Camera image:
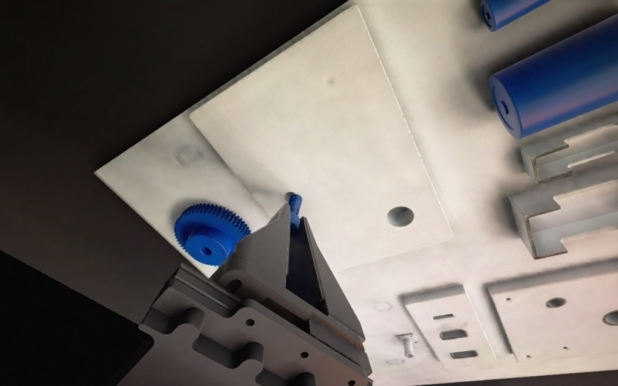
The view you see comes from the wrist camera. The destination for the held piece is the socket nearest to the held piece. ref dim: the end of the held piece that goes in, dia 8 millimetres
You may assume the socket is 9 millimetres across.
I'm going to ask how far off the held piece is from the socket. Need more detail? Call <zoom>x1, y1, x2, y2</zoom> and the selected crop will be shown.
<zoom>250, 150, 350, 250</zoom>
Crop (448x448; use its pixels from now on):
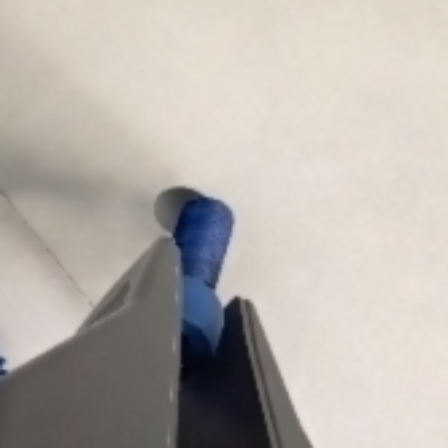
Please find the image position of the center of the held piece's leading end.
(207, 218)
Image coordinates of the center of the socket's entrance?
(183, 212)
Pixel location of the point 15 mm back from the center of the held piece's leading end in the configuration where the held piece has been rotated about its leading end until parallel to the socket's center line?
(187, 282)
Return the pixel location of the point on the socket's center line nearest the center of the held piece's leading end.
(183, 213)
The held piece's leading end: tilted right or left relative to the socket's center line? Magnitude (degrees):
0°
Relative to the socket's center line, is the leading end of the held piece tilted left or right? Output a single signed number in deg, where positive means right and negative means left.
0
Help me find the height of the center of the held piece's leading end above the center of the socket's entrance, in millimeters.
0 mm
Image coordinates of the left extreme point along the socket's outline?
(154, 203)
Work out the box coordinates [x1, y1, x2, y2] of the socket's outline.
[153, 187, 213, 237]
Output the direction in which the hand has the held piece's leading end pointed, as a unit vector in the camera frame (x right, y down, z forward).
[0.16, -0.59, 0.79]
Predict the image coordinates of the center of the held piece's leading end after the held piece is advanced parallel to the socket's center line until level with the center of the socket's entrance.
(207, 217)
